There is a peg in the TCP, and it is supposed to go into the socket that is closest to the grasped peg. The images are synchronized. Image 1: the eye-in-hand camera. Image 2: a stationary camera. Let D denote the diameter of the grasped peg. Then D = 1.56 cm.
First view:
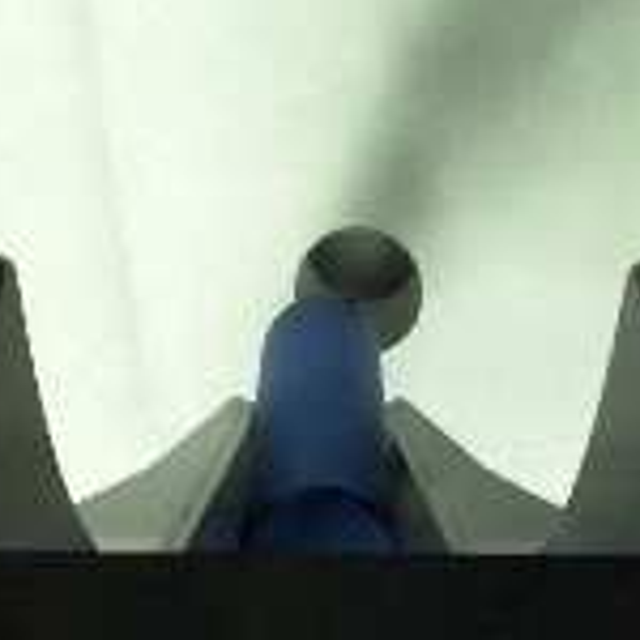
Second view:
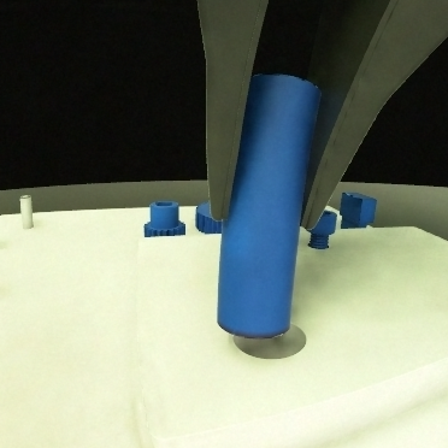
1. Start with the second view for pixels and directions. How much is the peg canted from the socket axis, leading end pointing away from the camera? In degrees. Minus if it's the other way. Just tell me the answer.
-10
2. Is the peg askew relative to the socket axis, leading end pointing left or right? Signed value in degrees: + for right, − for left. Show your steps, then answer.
Leading end at (253, 324)
30 mm back along its center line: (267, 179)
If it were straight, that would be at (259, 180)
The difference has a component of 7.4 px right
At about 5.19 px/mm, that's 7.4 / 5.19 = 1.4 mm
Its tail end leans asin(1.4 / 30) = 3° that way, so its leading end points left
Answer: -3
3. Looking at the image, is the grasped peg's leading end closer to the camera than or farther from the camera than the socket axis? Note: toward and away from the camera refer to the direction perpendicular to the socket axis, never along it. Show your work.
The second view: leading end at (253, 324), socket at (269, 336)
The first view: leading end at (320, 358), socket at (358, 291)
Let g be the gap along the axis, d the offset away from the second view's camera, and s the offset to the right in the second view
s ≈ -3.7 mm
In the second view it looks 2.4 mm out along the axis: 0.83 g + 0.55 d + 0.01 s = 2.4
In the first view it looks 8.2 mm out along the axis: 0.46 g - 0.88 d + 0.07 s = 8.2
Solving: g = 6.9 mm, d = -6.0 mm
Answer: closer
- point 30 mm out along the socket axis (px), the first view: (345, 432)
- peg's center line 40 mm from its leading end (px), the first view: (318, 526)
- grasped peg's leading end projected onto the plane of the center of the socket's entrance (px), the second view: (254, 350)
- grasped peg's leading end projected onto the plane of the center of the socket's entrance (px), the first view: (324, 329)
